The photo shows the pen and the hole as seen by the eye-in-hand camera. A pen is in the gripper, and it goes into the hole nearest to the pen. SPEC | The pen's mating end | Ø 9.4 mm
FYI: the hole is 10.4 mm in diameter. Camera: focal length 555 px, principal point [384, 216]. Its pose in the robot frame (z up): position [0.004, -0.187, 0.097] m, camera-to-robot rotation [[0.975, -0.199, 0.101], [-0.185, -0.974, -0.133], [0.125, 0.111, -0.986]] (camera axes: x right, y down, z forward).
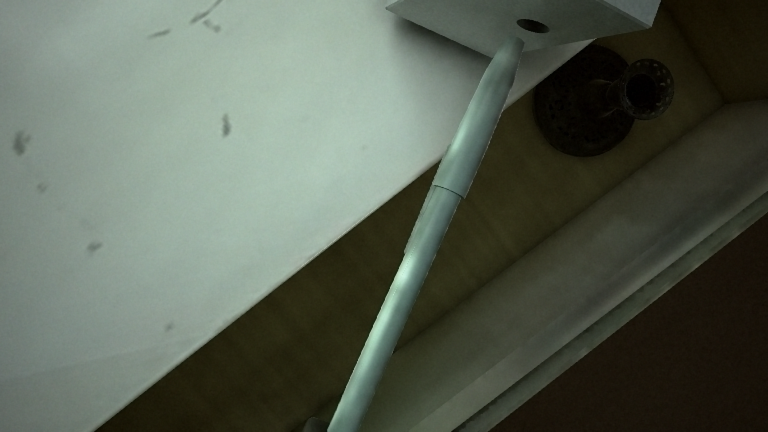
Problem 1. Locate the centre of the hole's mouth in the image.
[532, 26]

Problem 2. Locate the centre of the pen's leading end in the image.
[515, 41]

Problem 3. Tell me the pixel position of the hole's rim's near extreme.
[535, 20]

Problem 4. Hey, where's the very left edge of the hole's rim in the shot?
[516, 21]

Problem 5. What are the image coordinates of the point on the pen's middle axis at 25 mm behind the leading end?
[482, 114]

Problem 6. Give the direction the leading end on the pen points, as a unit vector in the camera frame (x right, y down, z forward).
[0.41, -0.91, 0.08]

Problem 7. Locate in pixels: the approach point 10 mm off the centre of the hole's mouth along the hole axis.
[522, 57]

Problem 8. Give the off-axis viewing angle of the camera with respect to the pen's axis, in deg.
65

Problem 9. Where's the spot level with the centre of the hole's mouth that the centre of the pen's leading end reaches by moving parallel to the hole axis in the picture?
[522, 20]

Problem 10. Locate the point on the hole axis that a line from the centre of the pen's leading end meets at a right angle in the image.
[525, 46]

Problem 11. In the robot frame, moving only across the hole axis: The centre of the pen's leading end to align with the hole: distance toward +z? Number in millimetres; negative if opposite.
-2

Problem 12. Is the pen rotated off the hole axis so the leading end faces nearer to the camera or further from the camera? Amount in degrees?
9 degrees further

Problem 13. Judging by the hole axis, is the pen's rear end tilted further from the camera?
No

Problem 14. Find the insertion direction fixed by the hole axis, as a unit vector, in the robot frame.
[0.49, 0.87, 0.00]

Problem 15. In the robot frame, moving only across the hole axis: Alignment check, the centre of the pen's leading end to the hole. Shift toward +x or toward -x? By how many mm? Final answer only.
4 mm +x

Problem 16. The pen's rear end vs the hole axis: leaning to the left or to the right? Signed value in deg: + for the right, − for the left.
-5

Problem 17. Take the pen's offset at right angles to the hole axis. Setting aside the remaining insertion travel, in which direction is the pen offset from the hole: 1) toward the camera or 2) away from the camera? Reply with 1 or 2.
1

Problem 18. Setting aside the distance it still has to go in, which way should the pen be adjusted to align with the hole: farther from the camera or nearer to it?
Farther

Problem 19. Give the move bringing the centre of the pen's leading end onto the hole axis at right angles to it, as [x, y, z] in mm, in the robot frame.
[3.7, -2.1, -1.7]
